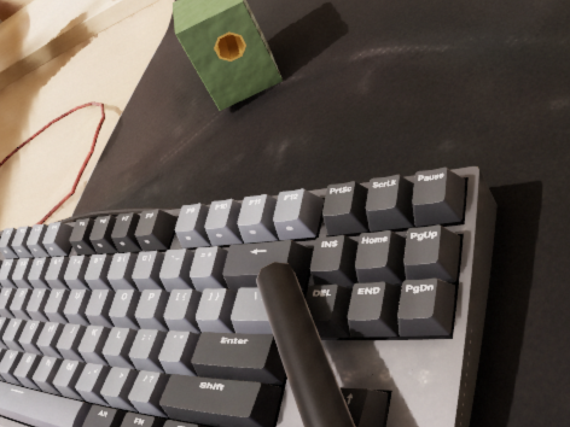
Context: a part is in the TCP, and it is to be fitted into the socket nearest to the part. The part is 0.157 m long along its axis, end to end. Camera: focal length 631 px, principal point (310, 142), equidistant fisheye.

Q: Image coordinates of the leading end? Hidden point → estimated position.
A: (274, 273)
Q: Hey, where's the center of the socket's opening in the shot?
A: (230, 46)
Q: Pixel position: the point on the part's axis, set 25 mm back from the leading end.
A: (291, 323)
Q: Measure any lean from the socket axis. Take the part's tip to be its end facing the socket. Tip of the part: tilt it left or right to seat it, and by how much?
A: Right by 3°
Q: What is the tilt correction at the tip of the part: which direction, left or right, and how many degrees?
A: Right, 3°
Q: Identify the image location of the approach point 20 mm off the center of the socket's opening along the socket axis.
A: (234, 61)
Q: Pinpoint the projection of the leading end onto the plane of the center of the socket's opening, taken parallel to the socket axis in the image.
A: (220, 56)
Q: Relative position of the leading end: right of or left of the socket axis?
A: left
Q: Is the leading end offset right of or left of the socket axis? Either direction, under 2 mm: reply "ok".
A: left
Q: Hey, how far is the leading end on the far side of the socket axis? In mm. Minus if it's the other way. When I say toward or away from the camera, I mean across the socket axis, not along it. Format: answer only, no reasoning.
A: 4
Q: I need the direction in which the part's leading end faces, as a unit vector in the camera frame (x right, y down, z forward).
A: [-0.28, -0.54, 0.79]
